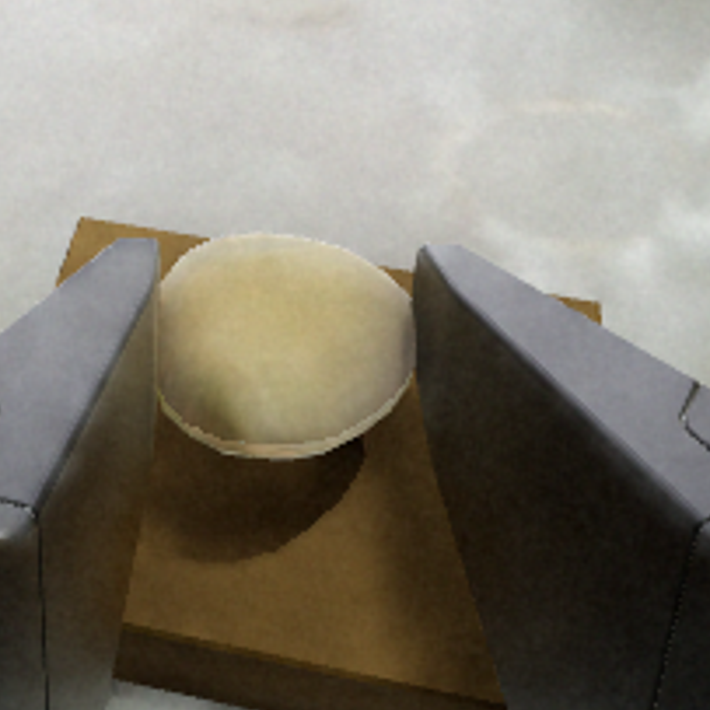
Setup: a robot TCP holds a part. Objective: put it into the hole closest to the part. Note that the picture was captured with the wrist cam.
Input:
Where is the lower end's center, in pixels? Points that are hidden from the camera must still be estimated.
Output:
x=277, y=366
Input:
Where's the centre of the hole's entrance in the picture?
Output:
x=222, y=423
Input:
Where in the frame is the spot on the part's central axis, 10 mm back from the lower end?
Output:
x=283, y=296
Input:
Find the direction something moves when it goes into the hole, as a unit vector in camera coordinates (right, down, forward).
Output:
[-0.01, 0.71, 0.70]
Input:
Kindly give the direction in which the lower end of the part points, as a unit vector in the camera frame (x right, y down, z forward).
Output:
[-0.01, 0.80, 0.60]
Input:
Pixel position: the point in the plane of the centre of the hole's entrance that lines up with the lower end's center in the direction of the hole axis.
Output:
x=273, y=400
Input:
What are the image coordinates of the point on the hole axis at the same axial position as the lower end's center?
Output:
x=224, y=389
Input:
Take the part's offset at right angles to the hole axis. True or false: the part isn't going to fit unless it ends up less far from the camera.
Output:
True
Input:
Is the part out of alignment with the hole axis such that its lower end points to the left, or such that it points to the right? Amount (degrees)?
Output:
right, 1 deg
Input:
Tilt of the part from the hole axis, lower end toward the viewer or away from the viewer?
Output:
toward
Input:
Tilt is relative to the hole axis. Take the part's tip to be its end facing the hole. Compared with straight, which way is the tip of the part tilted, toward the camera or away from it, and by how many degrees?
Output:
Toward the camera, 8°
